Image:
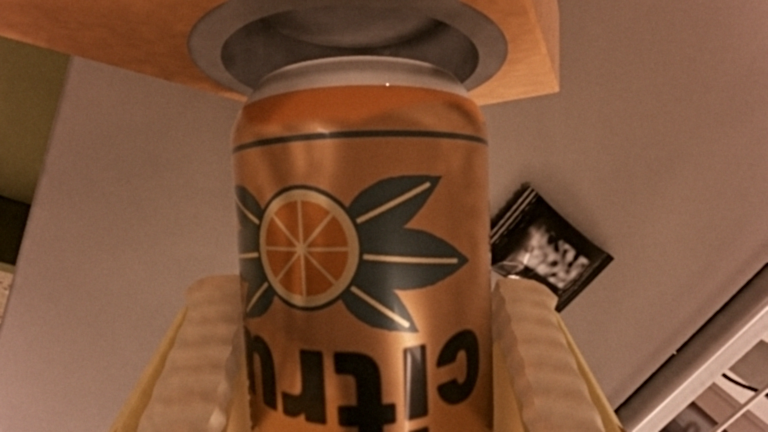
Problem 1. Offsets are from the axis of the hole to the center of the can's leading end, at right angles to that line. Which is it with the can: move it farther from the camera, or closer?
Move it farther from the camera, 3.9 mm.
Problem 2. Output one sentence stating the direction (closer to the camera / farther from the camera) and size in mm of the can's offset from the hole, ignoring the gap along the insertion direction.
The can is 3.9 mm closer to the camera.
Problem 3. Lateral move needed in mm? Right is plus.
-1.4 mm
